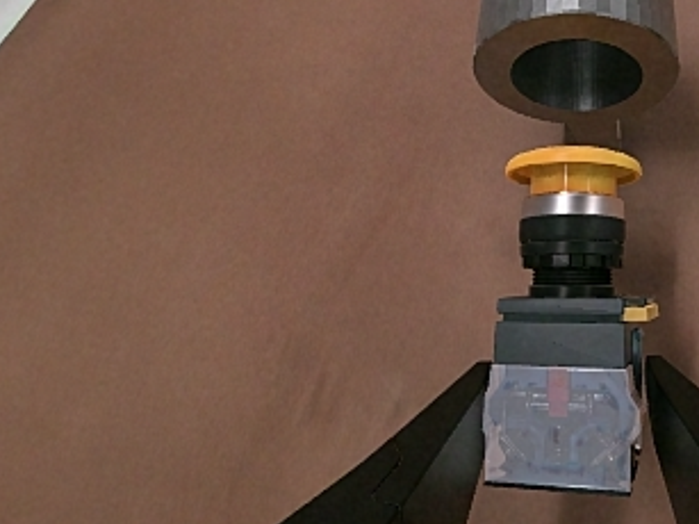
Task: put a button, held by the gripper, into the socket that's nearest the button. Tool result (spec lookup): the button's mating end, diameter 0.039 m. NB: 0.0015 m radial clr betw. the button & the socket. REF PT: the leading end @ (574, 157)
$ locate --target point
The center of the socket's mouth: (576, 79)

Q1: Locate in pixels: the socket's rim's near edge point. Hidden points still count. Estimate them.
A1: (577, 39)

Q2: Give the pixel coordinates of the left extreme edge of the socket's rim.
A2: (510, 77)

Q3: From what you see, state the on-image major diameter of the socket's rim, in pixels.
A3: 132 px

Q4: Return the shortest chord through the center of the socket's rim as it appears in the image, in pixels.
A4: 71 px

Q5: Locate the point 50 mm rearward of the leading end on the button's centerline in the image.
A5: (572, 342)

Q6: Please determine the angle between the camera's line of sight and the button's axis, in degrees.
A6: 75°

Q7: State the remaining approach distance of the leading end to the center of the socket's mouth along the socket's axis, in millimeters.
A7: 27 mm

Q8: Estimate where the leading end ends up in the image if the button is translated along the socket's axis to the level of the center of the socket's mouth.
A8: (575, 79)

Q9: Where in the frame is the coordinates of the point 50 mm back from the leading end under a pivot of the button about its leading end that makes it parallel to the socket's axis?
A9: (570, 343)

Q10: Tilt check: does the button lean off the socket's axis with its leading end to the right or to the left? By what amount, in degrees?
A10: 0°

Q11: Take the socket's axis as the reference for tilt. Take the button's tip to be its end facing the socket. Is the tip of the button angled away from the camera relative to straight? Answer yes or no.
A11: no
